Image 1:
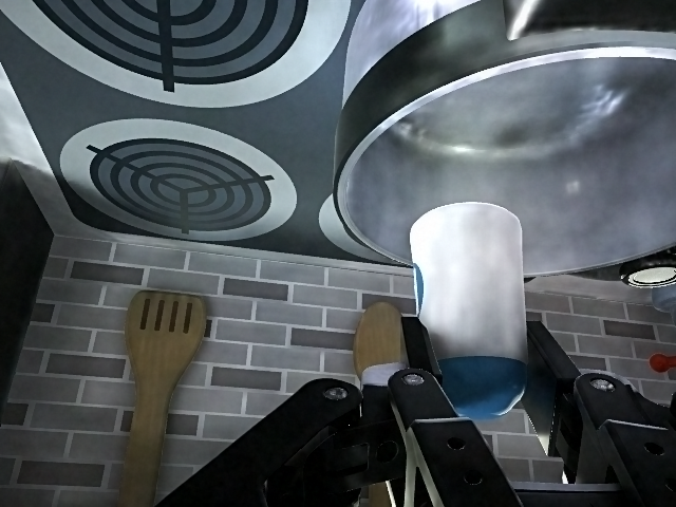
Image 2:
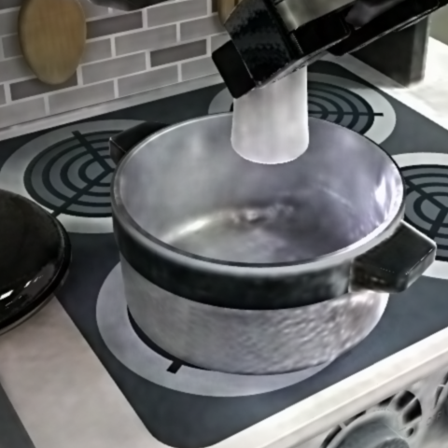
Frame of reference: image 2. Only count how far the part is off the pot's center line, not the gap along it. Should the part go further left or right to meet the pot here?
left
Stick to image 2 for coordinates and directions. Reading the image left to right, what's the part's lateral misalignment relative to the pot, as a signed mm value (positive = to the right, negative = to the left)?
+4 mm
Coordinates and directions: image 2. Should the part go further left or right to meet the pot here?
left
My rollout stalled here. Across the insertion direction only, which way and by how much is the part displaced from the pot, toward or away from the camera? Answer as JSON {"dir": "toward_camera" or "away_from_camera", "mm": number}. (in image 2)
{"dir": "away_from_camera", "mm": 24}
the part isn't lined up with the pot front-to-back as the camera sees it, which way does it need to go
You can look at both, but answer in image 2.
forward, toward the camera
